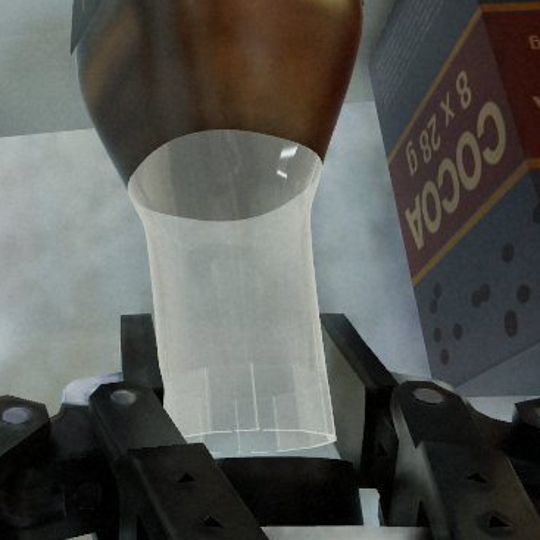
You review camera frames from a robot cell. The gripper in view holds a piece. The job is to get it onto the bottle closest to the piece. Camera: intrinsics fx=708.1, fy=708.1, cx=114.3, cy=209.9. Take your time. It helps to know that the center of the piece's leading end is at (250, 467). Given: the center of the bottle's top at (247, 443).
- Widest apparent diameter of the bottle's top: 175 px
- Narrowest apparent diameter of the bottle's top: 23 px
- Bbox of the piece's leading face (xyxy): [151, 456, 353, 476]
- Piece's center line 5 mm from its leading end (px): (252, 493)
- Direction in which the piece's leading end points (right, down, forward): [-0.01, -0.91, 0.43]
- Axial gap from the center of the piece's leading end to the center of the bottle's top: 4.5 mm
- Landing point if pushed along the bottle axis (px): (248, 444)
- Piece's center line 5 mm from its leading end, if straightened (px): (252, 493)

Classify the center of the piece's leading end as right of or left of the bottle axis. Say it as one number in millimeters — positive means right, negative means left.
+0.1

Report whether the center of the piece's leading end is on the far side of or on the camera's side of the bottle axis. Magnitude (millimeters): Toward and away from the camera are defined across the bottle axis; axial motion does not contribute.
Can't tell exactly from this view: probably between 7.0 mm to the camera's side and 4.0 mm to the far side. I'd look again from closer, or from another side.
